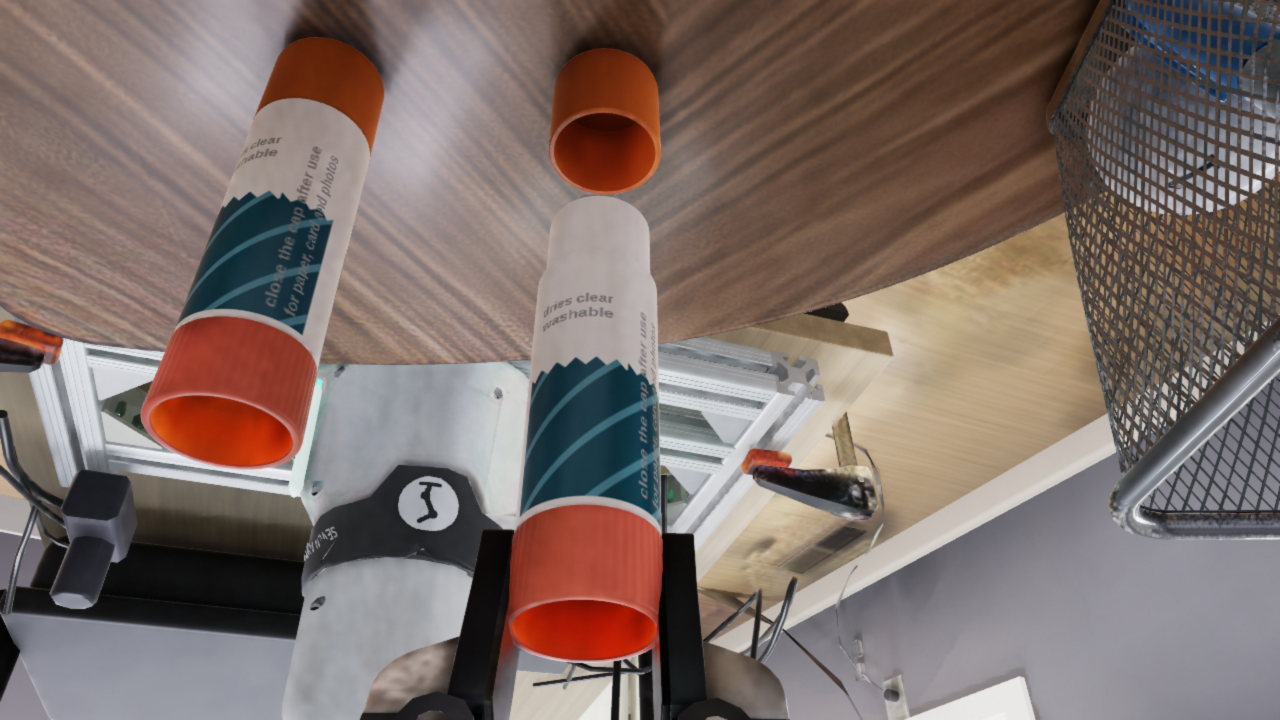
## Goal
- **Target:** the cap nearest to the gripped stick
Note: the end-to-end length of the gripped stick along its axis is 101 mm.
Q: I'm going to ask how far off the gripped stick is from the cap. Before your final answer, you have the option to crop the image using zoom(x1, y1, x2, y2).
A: zoom(230, 0, 850, 620)
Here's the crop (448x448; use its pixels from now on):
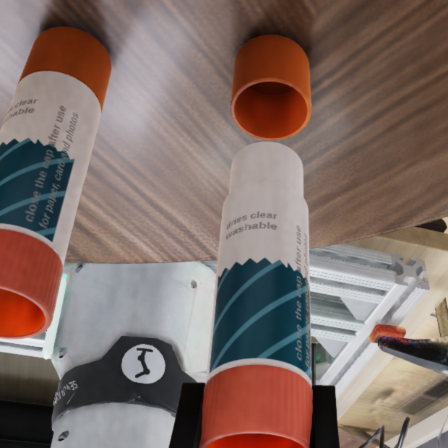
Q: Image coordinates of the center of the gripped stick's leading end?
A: [267, 161]
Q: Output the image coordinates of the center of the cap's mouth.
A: [270, 111]
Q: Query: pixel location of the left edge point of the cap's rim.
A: [233, 109]
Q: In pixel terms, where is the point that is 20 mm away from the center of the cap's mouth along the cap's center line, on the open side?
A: [269, 154]
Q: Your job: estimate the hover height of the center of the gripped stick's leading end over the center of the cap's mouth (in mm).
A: 11.2
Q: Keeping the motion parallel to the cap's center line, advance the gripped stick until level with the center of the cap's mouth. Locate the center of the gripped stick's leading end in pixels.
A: [268, 137]
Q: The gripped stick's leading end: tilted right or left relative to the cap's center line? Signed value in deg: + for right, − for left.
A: 1
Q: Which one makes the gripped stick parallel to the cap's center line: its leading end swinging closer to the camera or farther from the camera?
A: closer
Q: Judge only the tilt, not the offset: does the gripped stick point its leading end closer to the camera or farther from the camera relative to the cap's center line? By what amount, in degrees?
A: 4 degrees farther
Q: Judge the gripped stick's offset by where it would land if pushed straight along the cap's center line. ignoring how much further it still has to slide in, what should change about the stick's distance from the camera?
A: make it closer
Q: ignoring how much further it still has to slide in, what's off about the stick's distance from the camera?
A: it's too far
